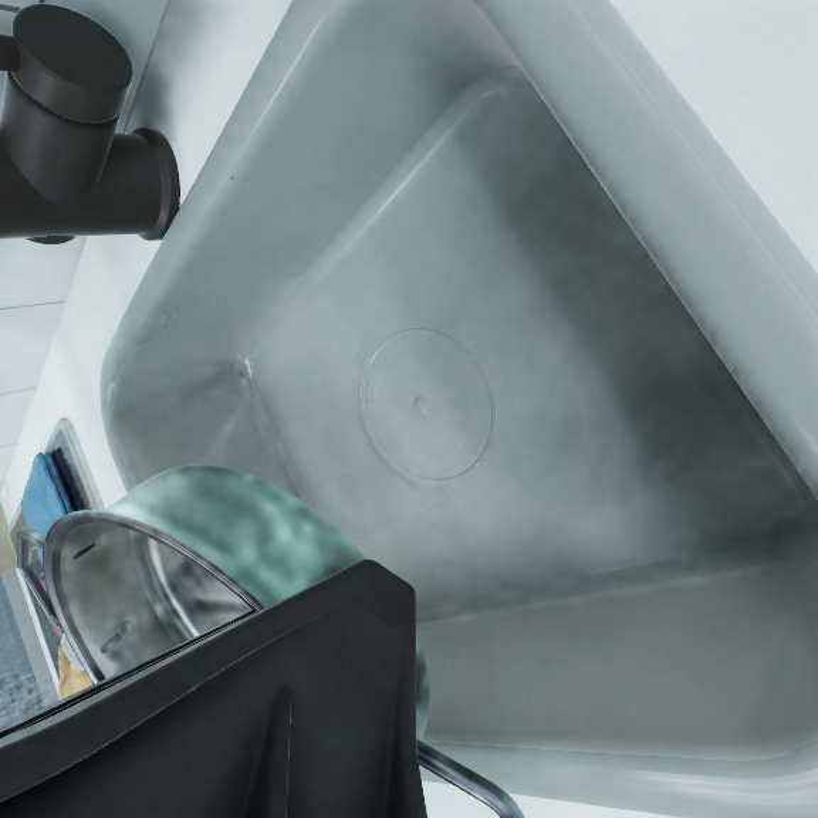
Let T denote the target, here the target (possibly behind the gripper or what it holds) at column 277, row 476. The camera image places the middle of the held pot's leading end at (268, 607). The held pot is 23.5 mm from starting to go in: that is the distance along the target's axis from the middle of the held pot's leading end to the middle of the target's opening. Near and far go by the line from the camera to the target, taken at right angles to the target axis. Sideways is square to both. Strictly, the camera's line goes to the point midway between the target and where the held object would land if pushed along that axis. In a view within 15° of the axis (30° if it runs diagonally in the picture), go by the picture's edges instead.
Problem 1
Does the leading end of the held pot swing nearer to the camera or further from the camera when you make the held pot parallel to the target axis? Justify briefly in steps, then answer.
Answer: Leading end at (268, 607)
10 mm back along its center line: (245, 634)
If it were straight, that would be at (237, 624)
The difference has a component of 1.7 px nearer to the camera
At about 1.83 px/mm, that's 1.7 / 1.83 = 0.9 mm
Its rear end leans asin(0.9 / 10) = 5° that way, so its leading end points further from the camera
=> nearer
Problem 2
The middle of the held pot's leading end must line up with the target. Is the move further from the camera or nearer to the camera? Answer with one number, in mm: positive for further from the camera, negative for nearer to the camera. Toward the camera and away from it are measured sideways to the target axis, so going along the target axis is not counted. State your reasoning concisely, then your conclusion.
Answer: Leading end at (268, 607), target at (277, 476)
Gap along the axis ≈ 23.5 mm
Pushed straight in, it lands at (332, 571)
Its miss has a component of 10.1 px nearer to the camera
Scale that way ≈ 1.99 px/mm
Offset = 10.1 / 1.99 = 5.1 mm
=> 5.1
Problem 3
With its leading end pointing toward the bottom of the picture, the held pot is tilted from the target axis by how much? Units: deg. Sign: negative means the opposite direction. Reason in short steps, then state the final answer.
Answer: Leading end at (268, 607)
10 mm back along its center line: (245, 634)
If it were straight, that would be at (237, 624)
The difference has a component of 12.0 px toward the bottom of the picture
At about 4.23 px/mm, that's 12.0 / 4.23 = 2.8 mm
Its rear end leans asin(2.8 / 10) = 16° that way, so its leading end points toward the top of the picture
=> -16
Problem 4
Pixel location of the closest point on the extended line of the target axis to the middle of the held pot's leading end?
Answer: (212, 500)
